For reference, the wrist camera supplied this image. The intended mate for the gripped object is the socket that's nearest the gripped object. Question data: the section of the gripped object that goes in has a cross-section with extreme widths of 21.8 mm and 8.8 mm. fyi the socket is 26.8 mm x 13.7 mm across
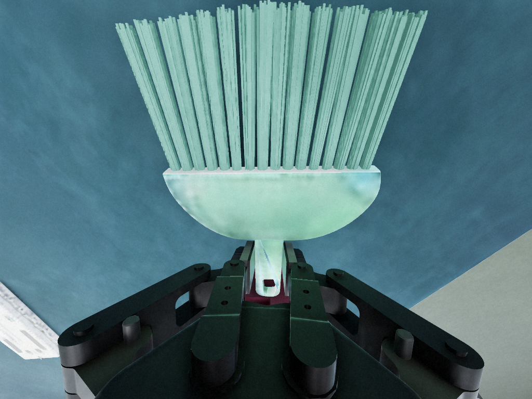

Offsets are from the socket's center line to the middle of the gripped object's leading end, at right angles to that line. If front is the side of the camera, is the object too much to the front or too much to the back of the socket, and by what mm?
Too much to the back, 11.1 mm.
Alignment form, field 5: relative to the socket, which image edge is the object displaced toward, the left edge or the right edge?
Right edge
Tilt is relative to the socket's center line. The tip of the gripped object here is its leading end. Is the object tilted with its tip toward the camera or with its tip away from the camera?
It's tilted 8° with its tip away from the camera.
